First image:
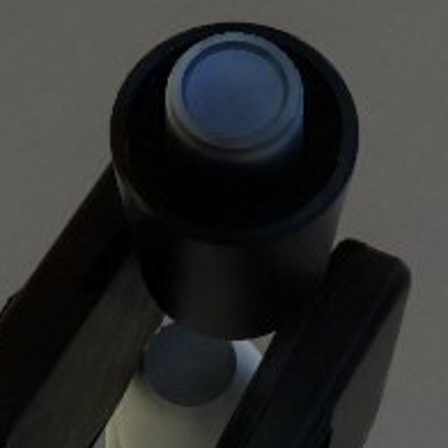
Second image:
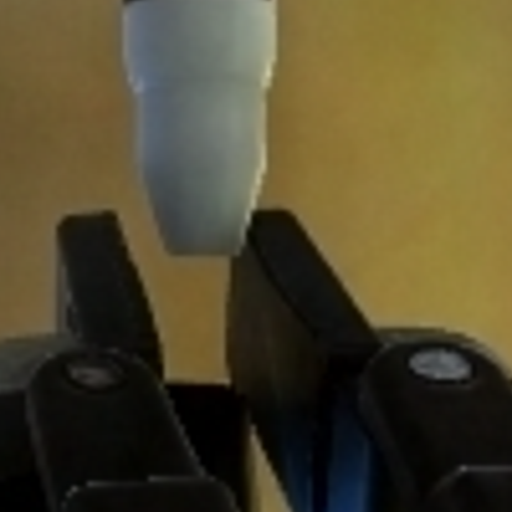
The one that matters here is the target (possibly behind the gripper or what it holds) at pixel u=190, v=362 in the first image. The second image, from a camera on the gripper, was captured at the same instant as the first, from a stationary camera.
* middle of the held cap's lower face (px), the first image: (233, 258)
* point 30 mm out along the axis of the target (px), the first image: (179, 244)
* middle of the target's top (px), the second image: (203, 256)
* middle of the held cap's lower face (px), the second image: (179, 390)
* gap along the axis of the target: 1.51 cm
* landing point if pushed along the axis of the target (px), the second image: (177, 257)
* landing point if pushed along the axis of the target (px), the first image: (235, 317)

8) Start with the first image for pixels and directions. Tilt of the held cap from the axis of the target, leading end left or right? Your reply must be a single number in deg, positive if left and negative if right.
2

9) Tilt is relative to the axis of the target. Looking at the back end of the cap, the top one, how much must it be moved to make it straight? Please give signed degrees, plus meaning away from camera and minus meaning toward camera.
-5°

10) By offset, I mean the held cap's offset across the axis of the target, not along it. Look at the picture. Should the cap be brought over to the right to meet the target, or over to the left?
left

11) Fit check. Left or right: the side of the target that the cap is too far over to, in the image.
Right

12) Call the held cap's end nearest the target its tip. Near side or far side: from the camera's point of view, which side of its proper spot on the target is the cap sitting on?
Far side

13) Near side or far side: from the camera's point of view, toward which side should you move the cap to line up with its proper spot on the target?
Near side
